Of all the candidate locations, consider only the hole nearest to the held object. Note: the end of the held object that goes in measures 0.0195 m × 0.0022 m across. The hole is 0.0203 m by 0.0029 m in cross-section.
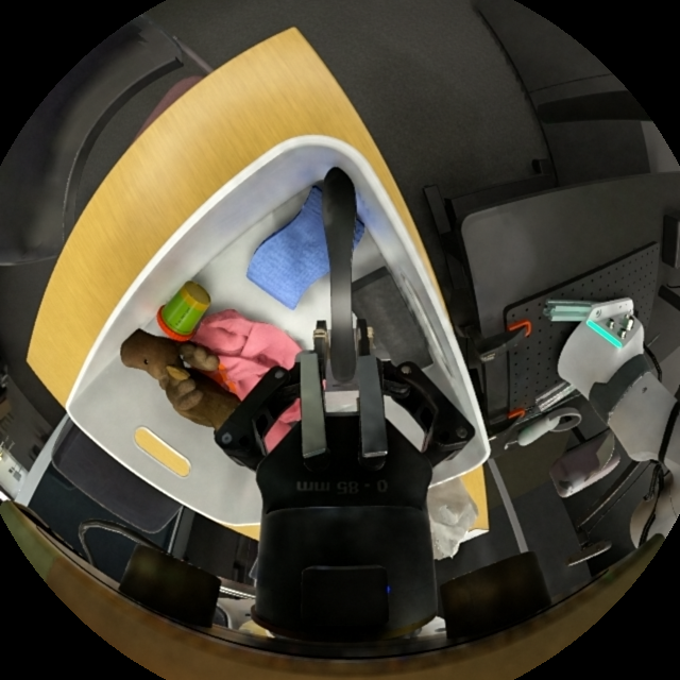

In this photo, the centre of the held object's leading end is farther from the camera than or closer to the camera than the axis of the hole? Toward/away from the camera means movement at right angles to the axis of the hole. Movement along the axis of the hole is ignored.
Farther

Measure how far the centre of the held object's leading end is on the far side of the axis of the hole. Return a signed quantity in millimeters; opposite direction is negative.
3.3

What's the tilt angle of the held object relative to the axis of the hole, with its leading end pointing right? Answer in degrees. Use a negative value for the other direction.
-1

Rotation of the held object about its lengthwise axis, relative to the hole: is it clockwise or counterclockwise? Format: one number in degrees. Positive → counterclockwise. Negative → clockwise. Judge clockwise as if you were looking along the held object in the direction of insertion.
-1

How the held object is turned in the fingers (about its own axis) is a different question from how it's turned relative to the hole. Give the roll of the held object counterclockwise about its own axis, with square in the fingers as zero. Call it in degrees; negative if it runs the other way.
0

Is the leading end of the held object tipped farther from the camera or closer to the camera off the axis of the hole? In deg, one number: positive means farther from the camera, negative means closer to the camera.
6

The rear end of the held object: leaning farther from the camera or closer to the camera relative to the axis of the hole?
Closer

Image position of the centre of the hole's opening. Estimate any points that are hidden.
(344, 385)

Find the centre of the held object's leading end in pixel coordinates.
(343, 380)

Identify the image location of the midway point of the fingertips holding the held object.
(342, 330)

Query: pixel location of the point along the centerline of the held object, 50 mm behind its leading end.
(342, 335)

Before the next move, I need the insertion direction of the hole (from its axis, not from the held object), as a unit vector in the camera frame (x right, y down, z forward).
[0.05, 0.84, 0.54]

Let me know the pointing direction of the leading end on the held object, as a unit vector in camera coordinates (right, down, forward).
[0.03, 0.78, 0.63]

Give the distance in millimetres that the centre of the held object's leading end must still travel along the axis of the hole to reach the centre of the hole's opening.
2.2 mm

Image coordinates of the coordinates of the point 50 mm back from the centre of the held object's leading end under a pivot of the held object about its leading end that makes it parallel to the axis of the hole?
(341, 330)

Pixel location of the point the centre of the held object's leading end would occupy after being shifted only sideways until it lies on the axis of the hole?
(344, 383)

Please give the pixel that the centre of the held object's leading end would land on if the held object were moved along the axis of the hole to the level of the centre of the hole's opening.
(343, 382)

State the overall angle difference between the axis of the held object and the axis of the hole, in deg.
6°
